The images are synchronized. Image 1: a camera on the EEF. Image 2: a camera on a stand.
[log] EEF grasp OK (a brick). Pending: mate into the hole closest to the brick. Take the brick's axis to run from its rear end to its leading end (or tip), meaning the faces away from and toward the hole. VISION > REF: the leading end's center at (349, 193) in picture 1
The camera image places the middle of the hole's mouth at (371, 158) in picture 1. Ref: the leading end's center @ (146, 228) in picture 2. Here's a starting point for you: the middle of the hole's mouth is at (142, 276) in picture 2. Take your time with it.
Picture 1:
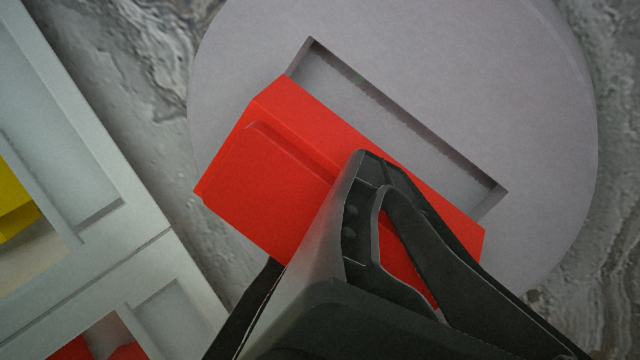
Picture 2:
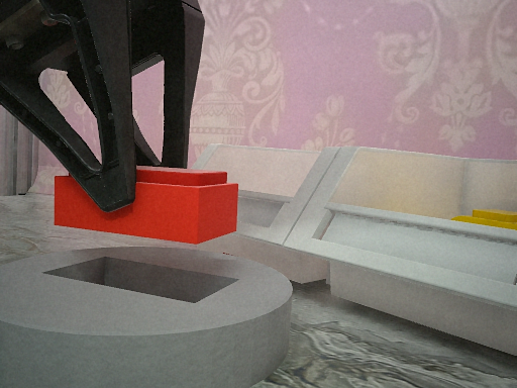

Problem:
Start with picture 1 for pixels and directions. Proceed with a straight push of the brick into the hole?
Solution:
Yes. It's lined up and straight, so push it straight in.
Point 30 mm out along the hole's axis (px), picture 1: (339, 209)
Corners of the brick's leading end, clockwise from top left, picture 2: (53, 225), (108, 216), (236, 231), (196, 244)
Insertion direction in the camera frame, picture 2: [-0.06, 1.00, 0.08]
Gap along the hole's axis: 0.019 m
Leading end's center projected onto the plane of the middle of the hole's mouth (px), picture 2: (144, 275)
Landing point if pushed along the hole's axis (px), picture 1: (369, 162)
